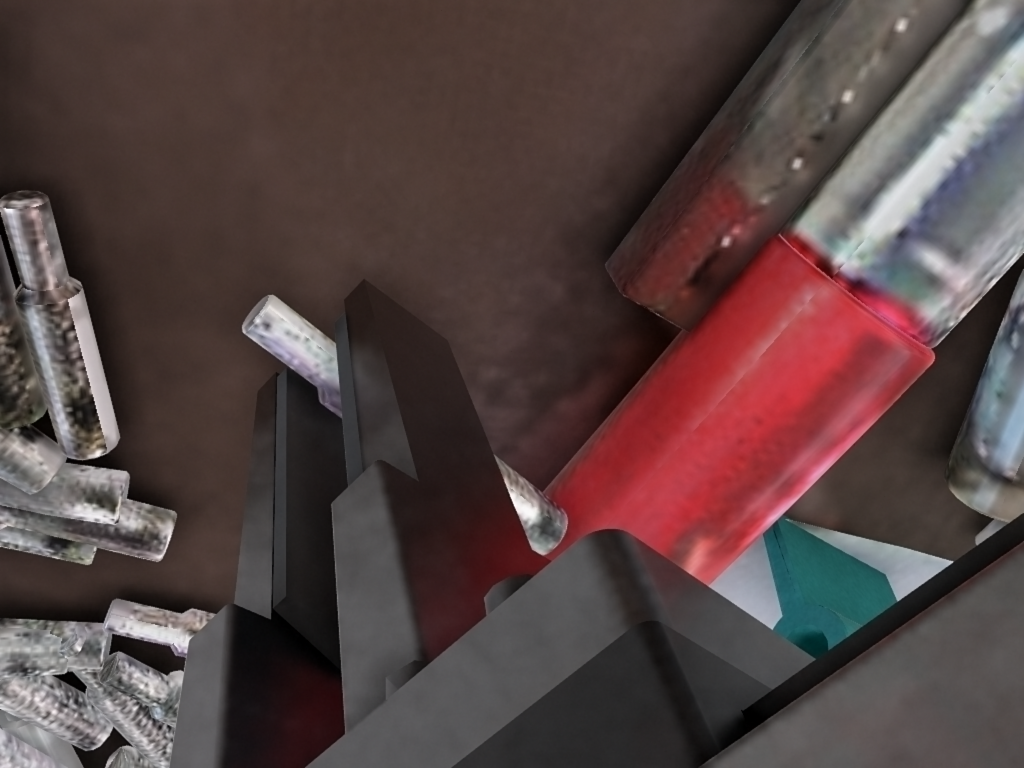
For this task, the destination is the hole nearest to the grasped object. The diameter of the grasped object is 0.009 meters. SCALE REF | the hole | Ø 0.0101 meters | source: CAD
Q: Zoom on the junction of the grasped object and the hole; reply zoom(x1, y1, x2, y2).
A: zoom(470, 258, 980, 768)
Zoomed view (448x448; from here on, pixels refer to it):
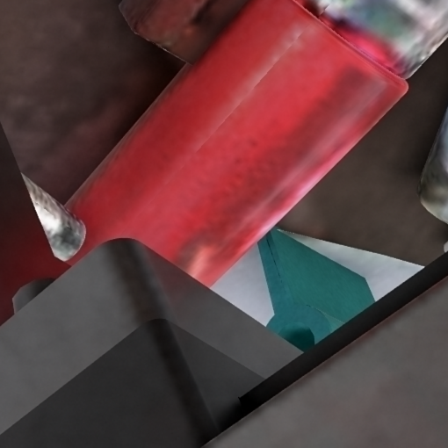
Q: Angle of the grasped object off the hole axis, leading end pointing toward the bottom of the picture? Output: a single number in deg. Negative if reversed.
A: 10
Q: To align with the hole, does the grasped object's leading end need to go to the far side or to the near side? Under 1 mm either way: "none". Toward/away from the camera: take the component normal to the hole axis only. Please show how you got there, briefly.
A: Leading end at (68, 241), hole at (294, 345)
Gap along the axis ≈ 58.4 mm
Pushed straight in, it lands at (281, 340)
Its miss has a component of 14.2 px to the far side
Scale that way ≈ 3.98 px/mm
Offset = 14.2 / 3.98 = 3.6 mm
So: near side
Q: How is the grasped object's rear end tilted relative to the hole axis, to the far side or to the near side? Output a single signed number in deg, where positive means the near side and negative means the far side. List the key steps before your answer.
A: If it were straight, the grasped object would be seen about 57° from end-on
It's seen about 55° from end-on
Its rear end leans 57 - 55 = 2° to the near side, so its leading end points to the far side
So: 2
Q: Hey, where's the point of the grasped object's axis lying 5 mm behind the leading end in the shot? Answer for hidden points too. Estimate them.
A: (49, 227)
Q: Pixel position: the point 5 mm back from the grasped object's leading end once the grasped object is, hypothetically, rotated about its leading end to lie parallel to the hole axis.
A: (46, 231)
